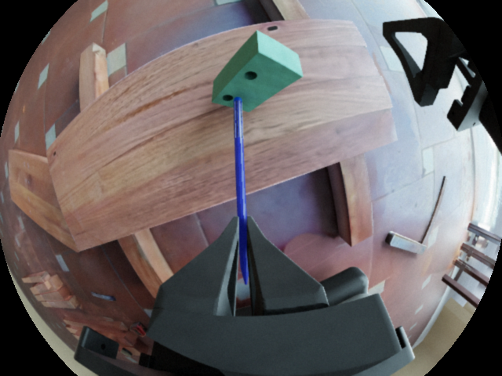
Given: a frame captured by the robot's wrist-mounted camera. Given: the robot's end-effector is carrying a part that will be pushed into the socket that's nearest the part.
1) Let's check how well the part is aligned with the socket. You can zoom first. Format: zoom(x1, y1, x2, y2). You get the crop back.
zoom(190, 70, 290, 170)
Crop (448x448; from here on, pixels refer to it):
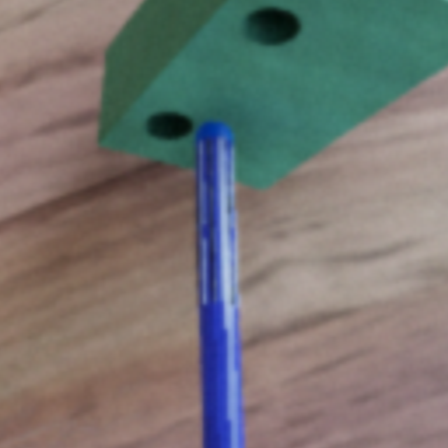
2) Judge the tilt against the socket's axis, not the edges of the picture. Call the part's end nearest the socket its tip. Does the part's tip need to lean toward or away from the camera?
It needs to lean toward the camera.
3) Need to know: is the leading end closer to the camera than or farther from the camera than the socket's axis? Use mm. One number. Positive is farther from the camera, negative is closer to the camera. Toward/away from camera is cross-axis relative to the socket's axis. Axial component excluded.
-3.1
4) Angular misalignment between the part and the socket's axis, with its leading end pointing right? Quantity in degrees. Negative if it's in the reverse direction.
-1
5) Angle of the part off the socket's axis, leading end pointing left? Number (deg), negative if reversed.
+1
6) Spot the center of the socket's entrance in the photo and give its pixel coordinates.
(168, 126)
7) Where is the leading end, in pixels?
(213, 128)
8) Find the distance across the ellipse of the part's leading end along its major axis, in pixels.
37 px
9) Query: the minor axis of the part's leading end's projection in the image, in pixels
21 px
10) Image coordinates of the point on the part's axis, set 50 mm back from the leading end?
(221, 384)
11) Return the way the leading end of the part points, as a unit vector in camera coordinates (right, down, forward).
[-0.05, -0.99, 0.12]
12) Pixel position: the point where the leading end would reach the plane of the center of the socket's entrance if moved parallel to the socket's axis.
(213, 117)
